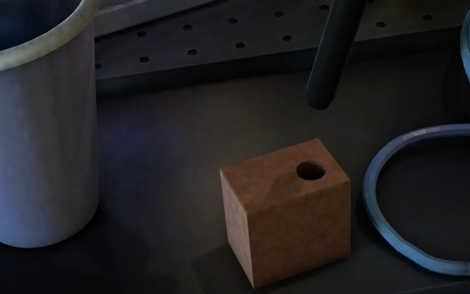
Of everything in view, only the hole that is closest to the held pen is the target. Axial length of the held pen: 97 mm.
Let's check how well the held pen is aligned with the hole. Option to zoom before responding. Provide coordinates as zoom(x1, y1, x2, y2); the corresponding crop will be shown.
zoom(180, 10, 410, 240)
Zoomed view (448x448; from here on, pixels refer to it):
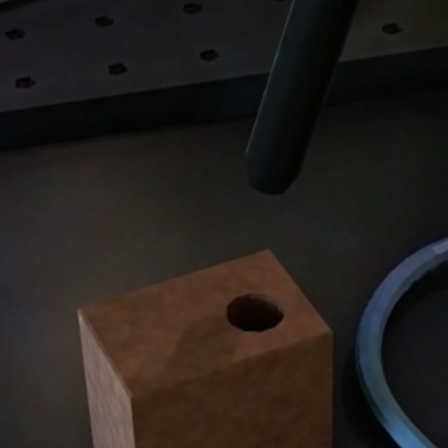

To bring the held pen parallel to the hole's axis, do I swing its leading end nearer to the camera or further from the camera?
Nearer

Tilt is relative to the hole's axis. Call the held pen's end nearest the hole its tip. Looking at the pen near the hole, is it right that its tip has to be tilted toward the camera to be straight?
Yes

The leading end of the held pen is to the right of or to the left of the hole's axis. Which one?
Right

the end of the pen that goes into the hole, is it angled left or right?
left

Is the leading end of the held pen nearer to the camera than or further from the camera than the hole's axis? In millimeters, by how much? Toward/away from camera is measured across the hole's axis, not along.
3.4 mm further
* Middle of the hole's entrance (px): (254, 312)
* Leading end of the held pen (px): (267, 178)
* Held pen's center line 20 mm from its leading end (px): (294, 97)
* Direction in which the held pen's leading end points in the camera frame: [-0.17, 0.69, 0.70]
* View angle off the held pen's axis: 49.9°
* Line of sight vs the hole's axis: 49.0°
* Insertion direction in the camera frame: [0.08, 0.77, 0.63]
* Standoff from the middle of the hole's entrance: 30.2 mm
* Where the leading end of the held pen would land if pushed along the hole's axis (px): (270, 300)
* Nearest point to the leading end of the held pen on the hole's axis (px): (251, 190)
